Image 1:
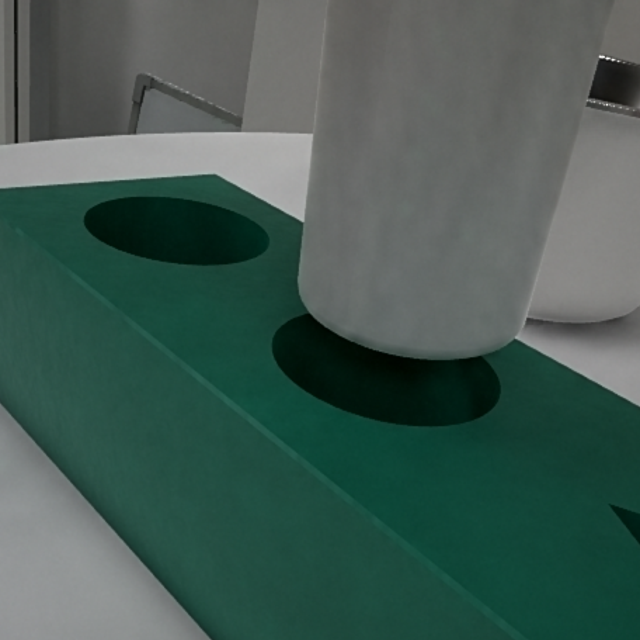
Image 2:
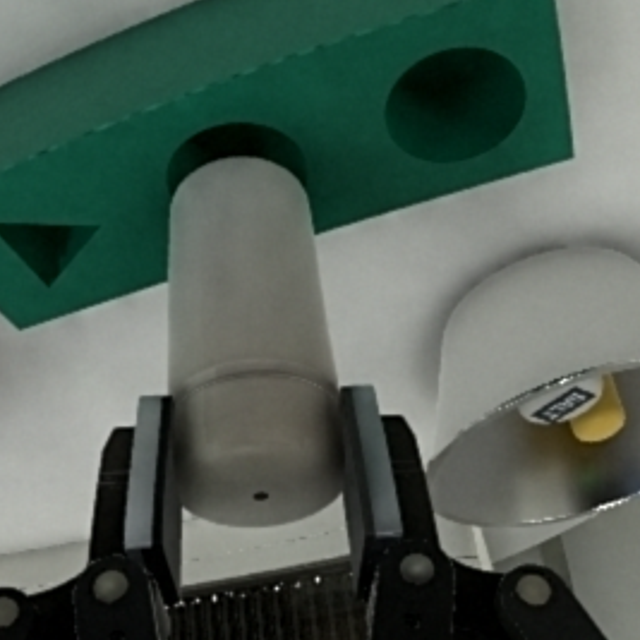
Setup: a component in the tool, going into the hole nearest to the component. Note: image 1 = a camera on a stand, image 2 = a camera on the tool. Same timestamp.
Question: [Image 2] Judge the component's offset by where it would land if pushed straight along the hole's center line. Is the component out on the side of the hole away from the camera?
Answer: Yes
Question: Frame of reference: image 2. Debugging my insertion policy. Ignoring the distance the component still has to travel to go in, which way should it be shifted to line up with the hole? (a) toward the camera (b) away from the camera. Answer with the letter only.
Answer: a
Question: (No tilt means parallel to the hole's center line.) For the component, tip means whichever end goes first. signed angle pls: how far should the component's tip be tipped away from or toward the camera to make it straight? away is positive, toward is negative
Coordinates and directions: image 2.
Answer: -4.0°
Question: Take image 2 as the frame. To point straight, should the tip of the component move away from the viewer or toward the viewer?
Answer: toward
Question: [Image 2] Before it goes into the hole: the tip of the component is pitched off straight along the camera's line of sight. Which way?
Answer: Away from the lens
